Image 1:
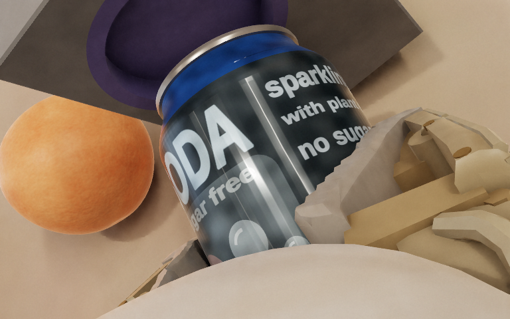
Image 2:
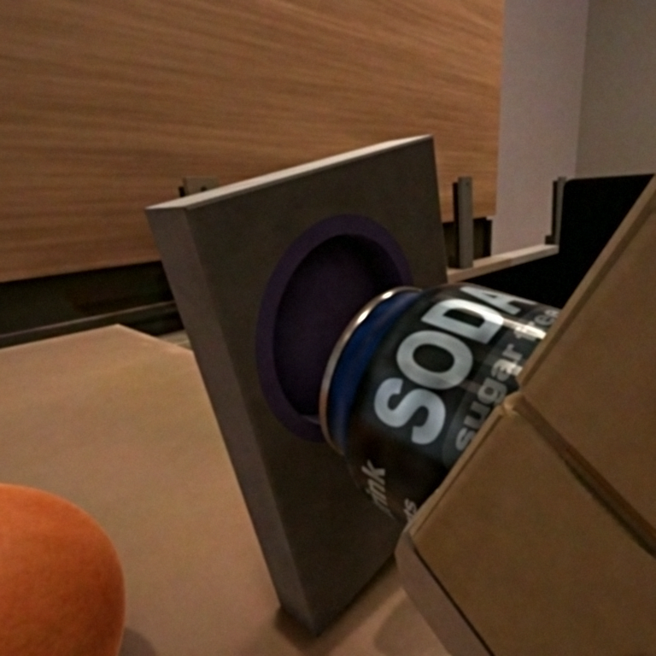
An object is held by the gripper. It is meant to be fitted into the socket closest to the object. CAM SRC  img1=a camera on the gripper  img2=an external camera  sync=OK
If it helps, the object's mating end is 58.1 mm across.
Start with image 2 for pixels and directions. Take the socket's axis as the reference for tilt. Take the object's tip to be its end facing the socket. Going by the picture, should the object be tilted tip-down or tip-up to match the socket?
tip-down

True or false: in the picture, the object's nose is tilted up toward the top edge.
True

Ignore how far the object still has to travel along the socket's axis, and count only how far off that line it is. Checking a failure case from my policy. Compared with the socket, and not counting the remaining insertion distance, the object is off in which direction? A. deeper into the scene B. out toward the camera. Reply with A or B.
A

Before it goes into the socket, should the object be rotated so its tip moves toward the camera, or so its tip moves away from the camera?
It should be rotated so its tip moves away from the camera.

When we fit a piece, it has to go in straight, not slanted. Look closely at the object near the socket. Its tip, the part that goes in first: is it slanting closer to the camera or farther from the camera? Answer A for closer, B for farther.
A
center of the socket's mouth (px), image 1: (193, 42)
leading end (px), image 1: (227, 77)
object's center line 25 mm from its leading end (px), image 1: (259, 136)
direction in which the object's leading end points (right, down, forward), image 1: [-0.44, -0.85, 0.30]
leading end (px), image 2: (383, 372)
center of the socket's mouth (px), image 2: (348, 331)
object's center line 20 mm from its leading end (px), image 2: (438, 399)
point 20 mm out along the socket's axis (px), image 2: (400, 342)
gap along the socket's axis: 0.0117 m
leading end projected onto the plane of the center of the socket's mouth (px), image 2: (355, 364)
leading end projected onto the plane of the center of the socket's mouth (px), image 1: (216, 54)
